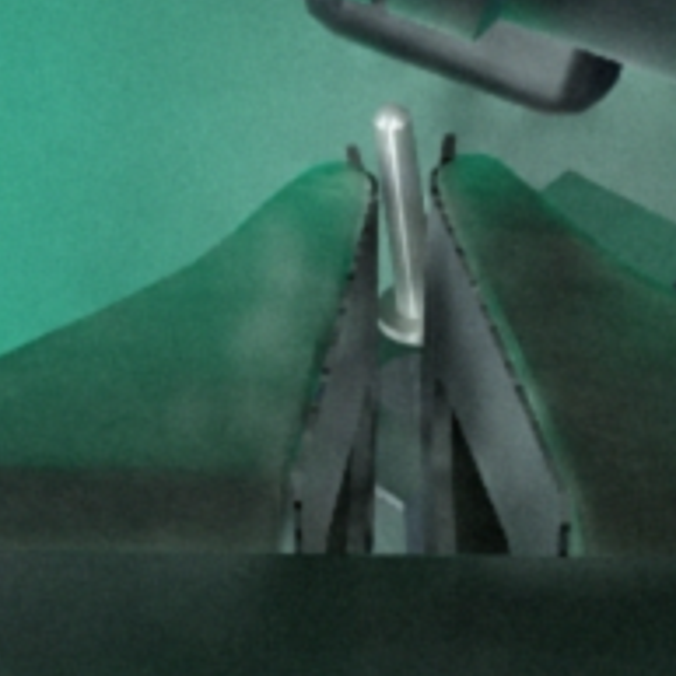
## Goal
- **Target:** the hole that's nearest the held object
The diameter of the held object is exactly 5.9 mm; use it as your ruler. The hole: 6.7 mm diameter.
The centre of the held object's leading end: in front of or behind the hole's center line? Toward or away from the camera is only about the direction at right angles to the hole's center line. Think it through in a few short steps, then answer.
Leading end at (421, 328), hole at (420, 384)
Gap along the axis ≈ 3.8 mm
Pushed straight in, it lands at (423, 368)
Its miss has a component of 15.3 px away from the viewer
Scale that way ≈ 9.58 px/mm
Offset = 15.3 / 9.58 = 1.6 mm
Final answer: behind

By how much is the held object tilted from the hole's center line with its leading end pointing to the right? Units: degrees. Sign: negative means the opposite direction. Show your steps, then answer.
Leading end at (421, 328)
20 mm back along its center line: (389, 102)
If it were straight, that would be at (407, 97)
The difference has a component of 18.2 px to the left
At about 15.1 px/mm, that's 18.2 / 15.1 = 1.2 mm
Its rear end leans asin(1.2 / 20) = 3° that way, so its leading end points to the right
Final answer: 3

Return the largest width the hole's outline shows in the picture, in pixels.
95

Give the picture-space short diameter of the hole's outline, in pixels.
65

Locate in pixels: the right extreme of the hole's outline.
(468, 381)

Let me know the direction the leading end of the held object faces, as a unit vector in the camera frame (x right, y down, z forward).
[0.11, 0.84, 0.53]

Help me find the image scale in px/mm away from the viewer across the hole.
9.7

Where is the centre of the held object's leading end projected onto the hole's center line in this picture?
(418, 343)

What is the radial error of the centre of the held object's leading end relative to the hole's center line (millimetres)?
1.6
